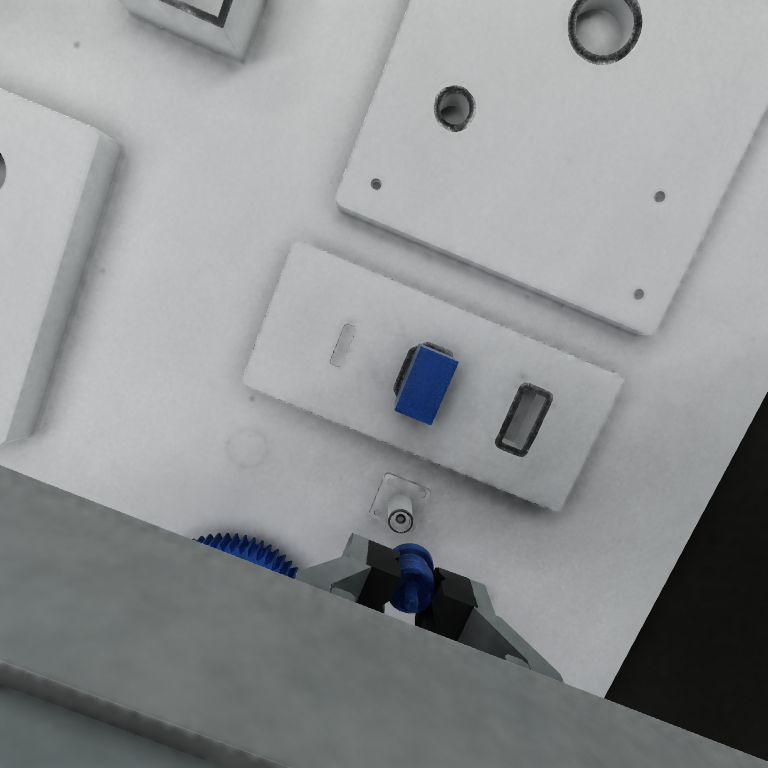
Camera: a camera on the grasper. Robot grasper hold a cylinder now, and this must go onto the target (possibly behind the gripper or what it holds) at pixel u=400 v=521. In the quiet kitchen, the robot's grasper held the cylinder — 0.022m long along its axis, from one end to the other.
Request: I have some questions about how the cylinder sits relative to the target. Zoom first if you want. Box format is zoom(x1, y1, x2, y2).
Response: zoom(330, 500, 490, 660)
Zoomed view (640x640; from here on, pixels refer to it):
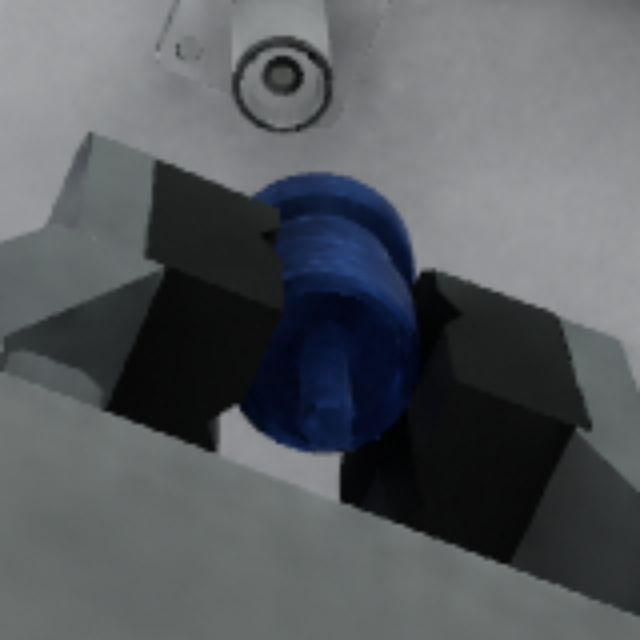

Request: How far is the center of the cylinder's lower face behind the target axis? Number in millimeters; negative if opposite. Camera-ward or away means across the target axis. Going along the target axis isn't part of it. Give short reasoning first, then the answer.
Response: Leading end at [316, 257], target at [282, 87]
Gap along the axis ≈ 13.3 mm
Pushed straight on, it lands at [310, 175]
Its miss has a component of 89.0 px away from the viewer
Scale that way ≈ 11.58 px/mm
Offset = 89.0 / 11.58 = 7.7 mm
Final answer: 7.7

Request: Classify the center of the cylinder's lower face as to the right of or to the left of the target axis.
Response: right
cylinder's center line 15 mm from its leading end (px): [324, 368]
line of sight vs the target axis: 24°
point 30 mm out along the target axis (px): [291, 277]
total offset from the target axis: 7.9 mm
